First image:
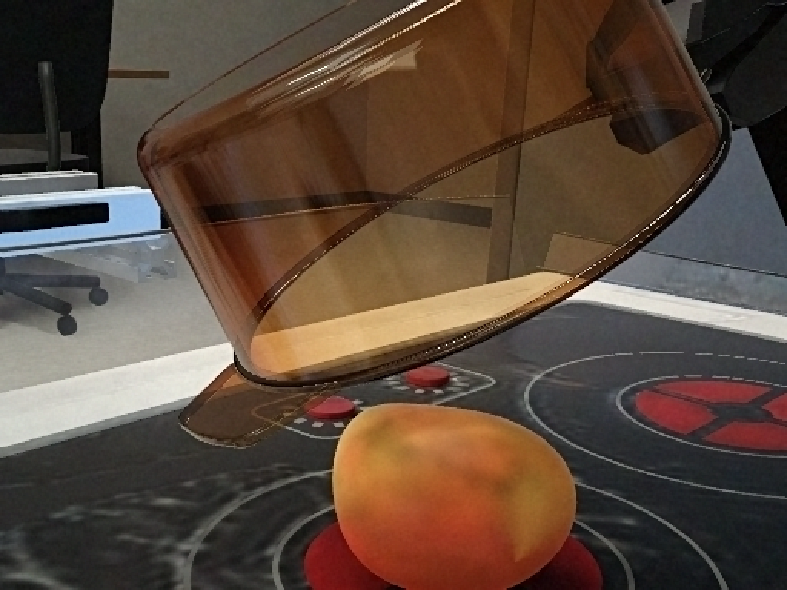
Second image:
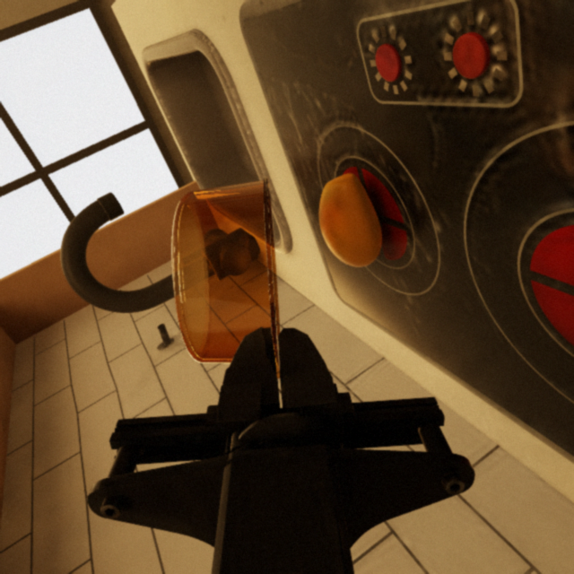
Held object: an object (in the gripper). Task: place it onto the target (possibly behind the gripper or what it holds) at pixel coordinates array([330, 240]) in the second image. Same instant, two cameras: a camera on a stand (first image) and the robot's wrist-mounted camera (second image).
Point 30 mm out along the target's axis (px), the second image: (277, 271)
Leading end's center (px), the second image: (274, 272)
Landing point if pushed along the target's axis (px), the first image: (461, 419)
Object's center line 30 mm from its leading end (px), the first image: (382, 64)
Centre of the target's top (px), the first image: (462, 420)
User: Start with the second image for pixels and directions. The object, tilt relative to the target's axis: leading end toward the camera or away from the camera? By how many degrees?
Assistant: Toward, 15°
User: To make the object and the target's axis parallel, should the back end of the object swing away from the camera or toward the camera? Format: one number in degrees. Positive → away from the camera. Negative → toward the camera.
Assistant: -15
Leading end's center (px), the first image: (469, 233)
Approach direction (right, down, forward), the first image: [-0.03, 0.97, 0.22]
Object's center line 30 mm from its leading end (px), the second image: (209, 276)
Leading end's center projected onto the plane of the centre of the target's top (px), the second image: (330, 239)
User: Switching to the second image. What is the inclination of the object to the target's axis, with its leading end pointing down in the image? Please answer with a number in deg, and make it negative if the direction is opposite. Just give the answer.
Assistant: 26
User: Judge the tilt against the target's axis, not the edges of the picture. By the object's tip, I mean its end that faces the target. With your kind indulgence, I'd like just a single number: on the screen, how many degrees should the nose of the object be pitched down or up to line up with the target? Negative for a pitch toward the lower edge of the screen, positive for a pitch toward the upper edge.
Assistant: +26°
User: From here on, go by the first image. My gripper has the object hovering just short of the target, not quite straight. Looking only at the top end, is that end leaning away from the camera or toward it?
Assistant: Toward the camera.
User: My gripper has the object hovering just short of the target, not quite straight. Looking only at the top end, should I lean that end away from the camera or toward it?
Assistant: Away from the camera.
